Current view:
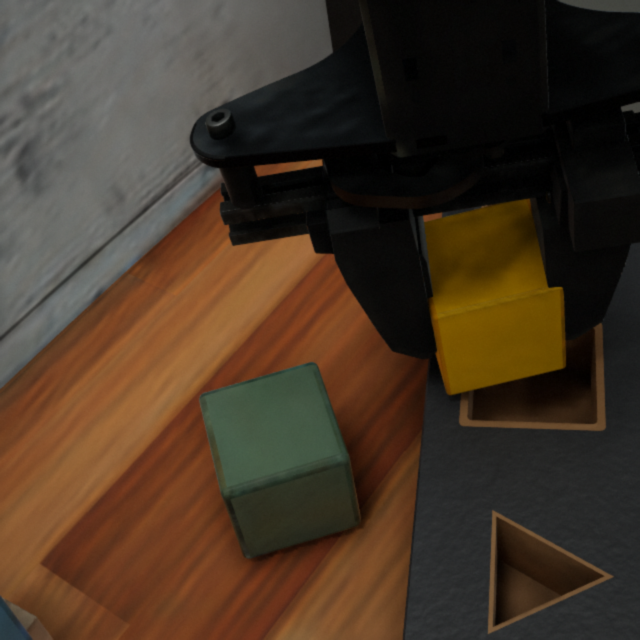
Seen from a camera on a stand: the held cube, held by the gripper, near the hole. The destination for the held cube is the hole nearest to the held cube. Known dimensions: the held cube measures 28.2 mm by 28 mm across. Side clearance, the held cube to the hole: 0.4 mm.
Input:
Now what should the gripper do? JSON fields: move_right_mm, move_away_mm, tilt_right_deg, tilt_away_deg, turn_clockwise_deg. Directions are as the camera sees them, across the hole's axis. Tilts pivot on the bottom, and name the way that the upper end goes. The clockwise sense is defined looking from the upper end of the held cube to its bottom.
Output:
{"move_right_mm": 9.3, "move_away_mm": -7.3, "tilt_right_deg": 3, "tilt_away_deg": 4, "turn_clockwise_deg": 16}
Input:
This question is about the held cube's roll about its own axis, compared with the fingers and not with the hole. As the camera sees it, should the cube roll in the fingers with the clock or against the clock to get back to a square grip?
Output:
with the clock
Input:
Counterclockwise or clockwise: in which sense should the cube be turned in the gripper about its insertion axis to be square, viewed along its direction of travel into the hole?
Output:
Clockwise
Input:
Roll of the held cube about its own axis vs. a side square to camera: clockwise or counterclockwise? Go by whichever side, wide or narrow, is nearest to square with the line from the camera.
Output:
Counterclockwise
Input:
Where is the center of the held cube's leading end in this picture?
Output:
(492, 337)
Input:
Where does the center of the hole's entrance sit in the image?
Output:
(532, 372)
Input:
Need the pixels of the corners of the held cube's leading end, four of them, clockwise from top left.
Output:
(422, 307), (534, 279), (568, 369), (447, 398)
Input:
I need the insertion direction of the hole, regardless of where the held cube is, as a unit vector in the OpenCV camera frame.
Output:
[0.13, 0.67, 0.73]
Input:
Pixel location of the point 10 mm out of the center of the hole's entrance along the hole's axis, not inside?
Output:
(533, 344)
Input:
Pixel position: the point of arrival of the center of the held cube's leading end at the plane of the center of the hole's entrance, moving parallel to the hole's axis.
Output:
(492, 348)
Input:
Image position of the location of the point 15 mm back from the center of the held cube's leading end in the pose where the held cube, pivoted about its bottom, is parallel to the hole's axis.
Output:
(491, 293)
